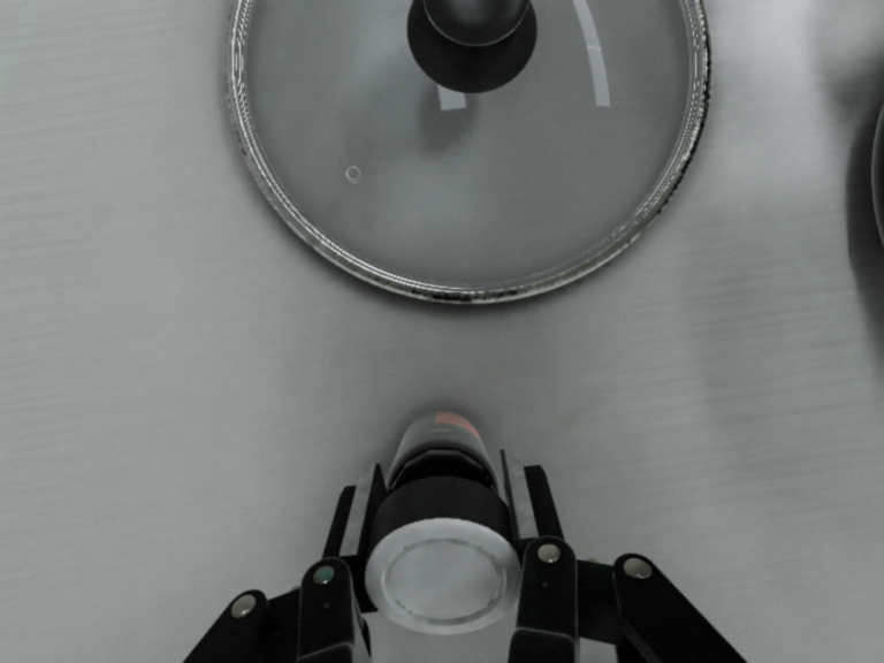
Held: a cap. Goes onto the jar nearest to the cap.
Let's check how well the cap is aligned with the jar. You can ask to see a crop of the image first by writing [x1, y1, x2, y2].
[310, 400, 550, 640]
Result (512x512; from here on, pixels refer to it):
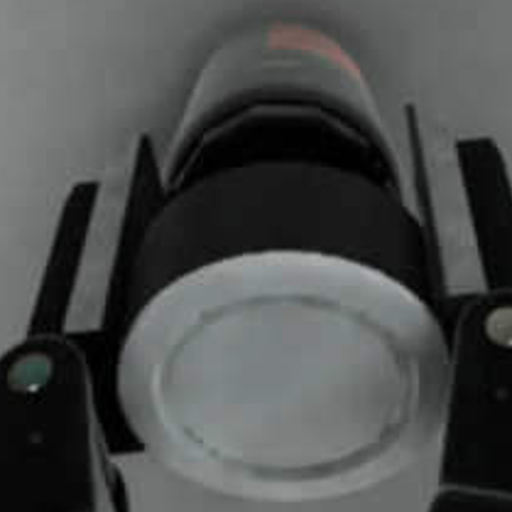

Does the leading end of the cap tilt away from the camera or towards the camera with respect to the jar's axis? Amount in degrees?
Towards, 25.4°

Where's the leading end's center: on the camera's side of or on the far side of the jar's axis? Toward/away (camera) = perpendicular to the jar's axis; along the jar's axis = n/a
Far side

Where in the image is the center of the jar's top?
(283, 231)

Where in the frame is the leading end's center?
(285, 280)

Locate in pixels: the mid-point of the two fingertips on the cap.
(286, 161)

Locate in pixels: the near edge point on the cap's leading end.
(281, 160)

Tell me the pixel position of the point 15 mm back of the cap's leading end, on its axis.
(285, 378)

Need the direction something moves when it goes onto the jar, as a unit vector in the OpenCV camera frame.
[-0.01, 0.03, 1.00]

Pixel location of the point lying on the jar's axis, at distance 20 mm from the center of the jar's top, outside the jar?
(284, 284)

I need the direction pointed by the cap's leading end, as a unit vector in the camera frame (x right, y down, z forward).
[0.00, -0.40, 0.92]

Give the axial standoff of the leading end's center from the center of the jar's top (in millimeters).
14.6 mm

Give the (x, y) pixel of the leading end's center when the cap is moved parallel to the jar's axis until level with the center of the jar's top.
(284, 242)
